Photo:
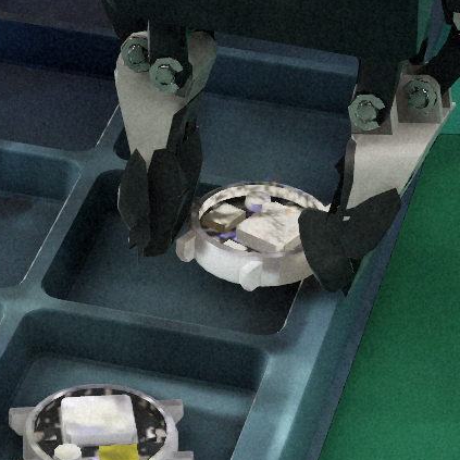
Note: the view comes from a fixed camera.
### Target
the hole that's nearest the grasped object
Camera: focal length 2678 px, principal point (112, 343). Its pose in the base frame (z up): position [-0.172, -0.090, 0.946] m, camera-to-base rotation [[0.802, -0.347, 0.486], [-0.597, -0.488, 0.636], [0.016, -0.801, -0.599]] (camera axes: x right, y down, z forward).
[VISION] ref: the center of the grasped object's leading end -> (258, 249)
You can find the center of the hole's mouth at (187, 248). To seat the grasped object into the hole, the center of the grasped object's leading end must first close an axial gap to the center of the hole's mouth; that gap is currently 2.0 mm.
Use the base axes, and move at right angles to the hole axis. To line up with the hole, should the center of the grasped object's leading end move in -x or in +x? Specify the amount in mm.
-x, 12.9 mm

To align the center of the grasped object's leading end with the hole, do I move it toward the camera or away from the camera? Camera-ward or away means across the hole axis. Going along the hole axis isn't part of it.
away

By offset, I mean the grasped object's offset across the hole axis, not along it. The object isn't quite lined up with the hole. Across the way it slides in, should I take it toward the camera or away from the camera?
away

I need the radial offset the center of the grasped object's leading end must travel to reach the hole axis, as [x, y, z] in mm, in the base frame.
[-12.9, 13.3, 0.0]

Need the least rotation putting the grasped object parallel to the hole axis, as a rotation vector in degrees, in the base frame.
[1, -1, 0]

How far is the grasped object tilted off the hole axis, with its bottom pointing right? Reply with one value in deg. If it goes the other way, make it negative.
0
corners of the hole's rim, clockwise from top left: (103, 166), (331, 205), (279, 338), (36, 294)
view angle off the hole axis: 55 degrees
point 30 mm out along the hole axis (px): (191, 151)
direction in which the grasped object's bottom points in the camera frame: [-0.02, 0.81, 0.59]
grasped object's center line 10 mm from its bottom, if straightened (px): (260, 217)
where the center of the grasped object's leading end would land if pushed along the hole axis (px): (258, 256)
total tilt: 1 degree
